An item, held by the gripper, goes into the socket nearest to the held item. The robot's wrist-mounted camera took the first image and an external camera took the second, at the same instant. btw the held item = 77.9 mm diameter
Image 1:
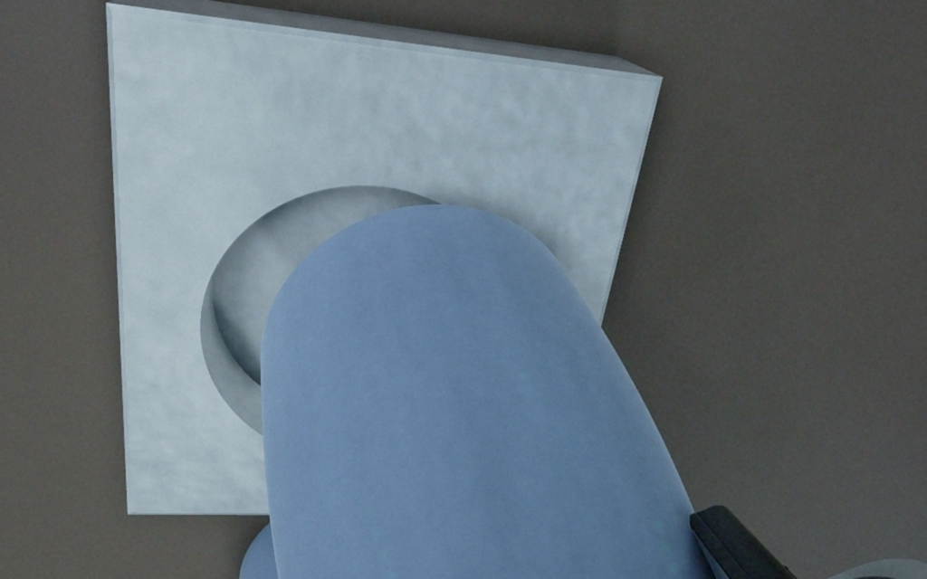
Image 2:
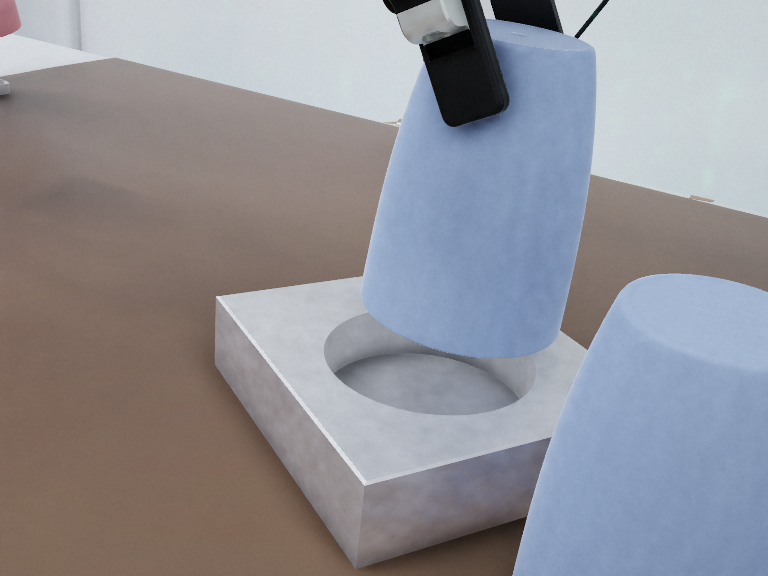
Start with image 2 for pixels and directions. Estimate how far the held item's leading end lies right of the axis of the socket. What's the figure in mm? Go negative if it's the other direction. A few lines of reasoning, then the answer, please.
Leading end at [459, 307], socket at [430, 356]
Gap along the axis ≈ 16.3 mm
Pushed straight in, it lands at [454, 344]
Its miss has a component of 22.5 px right
Scale that way ≈ 2.58 px/mm
Offset = 22.5 / 2.58 = 8.7 mm
Final answer: 8.7
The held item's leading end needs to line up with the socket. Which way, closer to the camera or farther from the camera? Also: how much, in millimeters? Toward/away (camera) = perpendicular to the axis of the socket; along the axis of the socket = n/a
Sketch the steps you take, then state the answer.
Image 2: leading end at [459, 307], socket at [430, 356]
Image 1: leading end at [426, 353], socket at [363, 335]
Let g be the gap along the axis, d the offset away from image 2's camera, and s the offset to the right in image 2
s ≈ 8.7 mm
In image 2 it looks 20.1 mm out along the axis: 0.87 g + 0.48 d - 0.01 s = 20.1
In image 1 it looks 5.8 mm out along the axis: 0.48 g - 0.62 d + 0.62 s = 5.8
Solving: g = 16.5 mm, d = 12.1 mm
Final answer: 12.1 mm closer
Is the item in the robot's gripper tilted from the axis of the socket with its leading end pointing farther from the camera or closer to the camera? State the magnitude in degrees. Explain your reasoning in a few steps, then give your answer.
Leading end at [459, 307]
50 mm back along its center line: [486, 185]
If it were straight, that would be at [477, 184]
The difference has a component of 0.4 px farther from the camera
At about 0.85 px/mm, that's 0.4 / 0.85 = 0.5 mm
Its back end leans asin(0.5 / 50) = 1° that way, so its leading end points closer to the camera
Final answer: 1° closer
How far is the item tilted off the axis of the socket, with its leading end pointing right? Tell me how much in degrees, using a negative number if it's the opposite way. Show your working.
Leading end at [459, 307]
50 mm back along its center line: [486, 185]
If it were straight, that would be at [477, 184]
The difference has a component of 8.7 px right
At about 2.76 px/mm, that's 8.7 / 2.76 = 3.2 mm
Its back end leans asin(3.2 / 50) = 4° that way, so its leading end points left
Final answer: -4
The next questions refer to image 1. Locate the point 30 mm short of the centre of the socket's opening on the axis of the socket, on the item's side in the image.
[368, 398]
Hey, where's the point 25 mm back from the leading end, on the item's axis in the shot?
[445, 415]
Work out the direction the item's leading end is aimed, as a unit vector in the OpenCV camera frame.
[-0.21, -0.45, 0.87]
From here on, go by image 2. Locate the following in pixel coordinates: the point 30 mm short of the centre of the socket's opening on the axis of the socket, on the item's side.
[439, 285]
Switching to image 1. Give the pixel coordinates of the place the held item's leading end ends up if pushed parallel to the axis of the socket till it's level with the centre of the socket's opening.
[418, 322]
